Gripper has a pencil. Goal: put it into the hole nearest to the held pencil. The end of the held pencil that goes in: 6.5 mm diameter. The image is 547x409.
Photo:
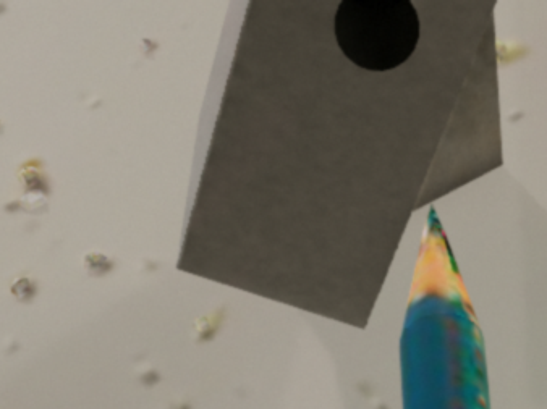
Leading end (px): (431, 204)
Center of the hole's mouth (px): (377, 28)
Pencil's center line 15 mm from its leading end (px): (440, 325)
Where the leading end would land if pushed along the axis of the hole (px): (424, 48)
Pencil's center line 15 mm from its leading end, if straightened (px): (436, 297)

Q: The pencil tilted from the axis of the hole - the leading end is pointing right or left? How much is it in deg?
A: 2 deg left

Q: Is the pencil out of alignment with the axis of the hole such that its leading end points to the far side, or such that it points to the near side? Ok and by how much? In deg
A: 12 deg to the near side

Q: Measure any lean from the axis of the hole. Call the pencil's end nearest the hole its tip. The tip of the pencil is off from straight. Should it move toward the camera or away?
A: away

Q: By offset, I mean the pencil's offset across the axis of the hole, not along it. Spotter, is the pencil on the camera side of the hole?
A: No

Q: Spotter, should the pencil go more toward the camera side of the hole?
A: Yes

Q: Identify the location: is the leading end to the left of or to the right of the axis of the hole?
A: Right

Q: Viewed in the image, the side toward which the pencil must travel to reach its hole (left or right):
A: Left
